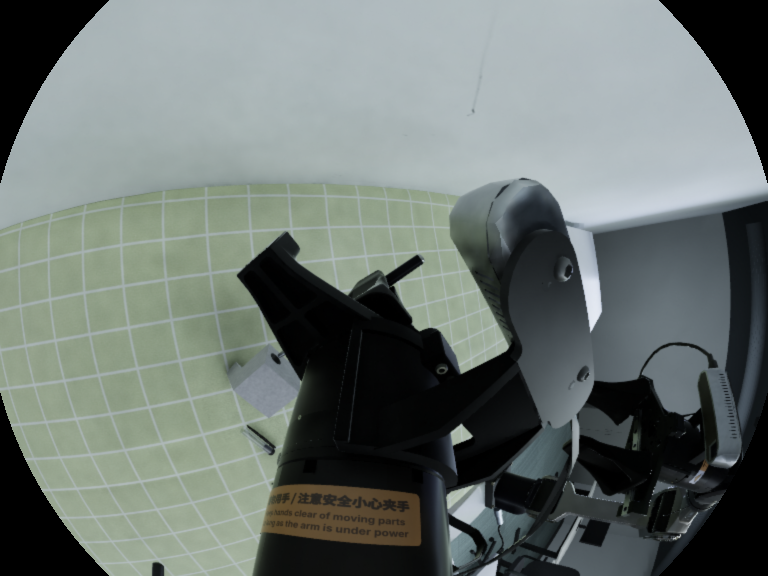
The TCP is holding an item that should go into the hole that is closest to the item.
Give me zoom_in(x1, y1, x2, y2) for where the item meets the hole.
zoom_in(230, 310, 330, 410)
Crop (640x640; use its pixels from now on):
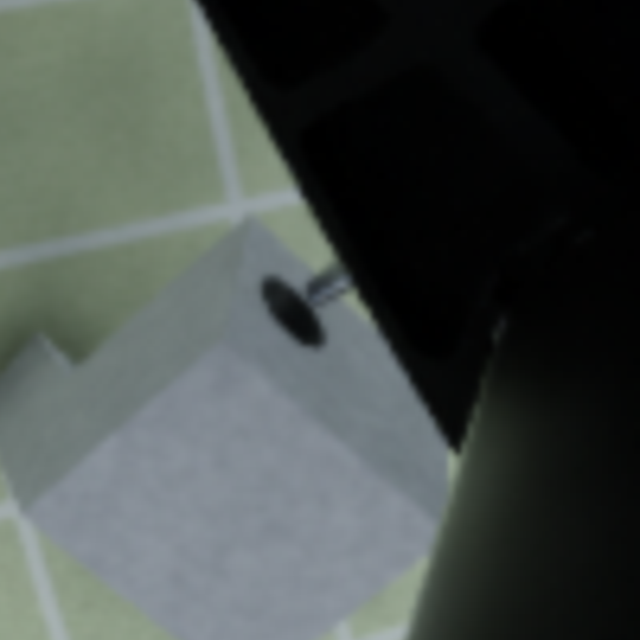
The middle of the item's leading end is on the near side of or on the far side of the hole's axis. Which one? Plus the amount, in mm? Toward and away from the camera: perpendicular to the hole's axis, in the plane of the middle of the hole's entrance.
0 mm
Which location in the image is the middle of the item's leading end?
[312, 296]
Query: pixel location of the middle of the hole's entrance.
[293, 312]
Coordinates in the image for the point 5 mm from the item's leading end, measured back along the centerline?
[340, 277]
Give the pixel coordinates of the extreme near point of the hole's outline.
[280, 323]
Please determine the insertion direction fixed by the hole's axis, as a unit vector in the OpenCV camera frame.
[-0.77, 0.64, -0.05]
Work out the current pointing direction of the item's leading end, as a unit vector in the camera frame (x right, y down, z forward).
[-0.82, 0.56, 0.07]
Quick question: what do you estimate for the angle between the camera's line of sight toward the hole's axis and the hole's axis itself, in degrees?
66 deg
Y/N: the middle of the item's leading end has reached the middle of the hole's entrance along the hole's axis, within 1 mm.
No
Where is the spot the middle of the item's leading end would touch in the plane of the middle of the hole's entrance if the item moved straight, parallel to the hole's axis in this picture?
[292, 313]
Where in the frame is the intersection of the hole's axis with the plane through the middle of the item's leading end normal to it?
[312, 296]
